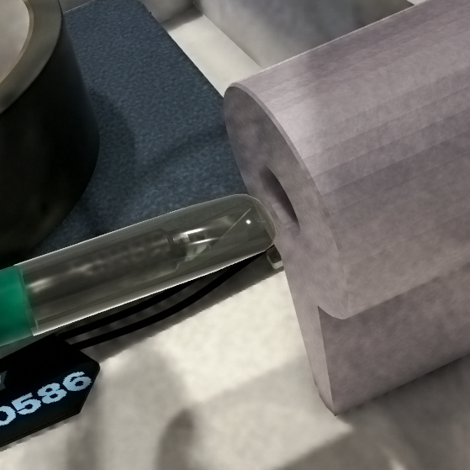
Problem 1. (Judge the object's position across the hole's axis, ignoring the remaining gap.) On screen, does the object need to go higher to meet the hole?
Yes

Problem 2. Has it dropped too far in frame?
Yes

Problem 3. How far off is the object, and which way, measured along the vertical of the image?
1.8 mm toward the bottom

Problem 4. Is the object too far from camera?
No

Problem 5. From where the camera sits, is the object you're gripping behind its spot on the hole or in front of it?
In front

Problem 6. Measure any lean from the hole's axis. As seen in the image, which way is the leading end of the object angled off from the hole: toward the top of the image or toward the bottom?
bottom

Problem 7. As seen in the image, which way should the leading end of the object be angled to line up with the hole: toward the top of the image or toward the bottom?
top

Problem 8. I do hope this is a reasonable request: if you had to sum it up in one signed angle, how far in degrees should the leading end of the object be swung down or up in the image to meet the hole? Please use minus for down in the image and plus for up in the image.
+4.7°

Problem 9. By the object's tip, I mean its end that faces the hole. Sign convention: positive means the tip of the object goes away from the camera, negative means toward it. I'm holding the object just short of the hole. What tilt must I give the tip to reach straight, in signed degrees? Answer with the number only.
-6.5
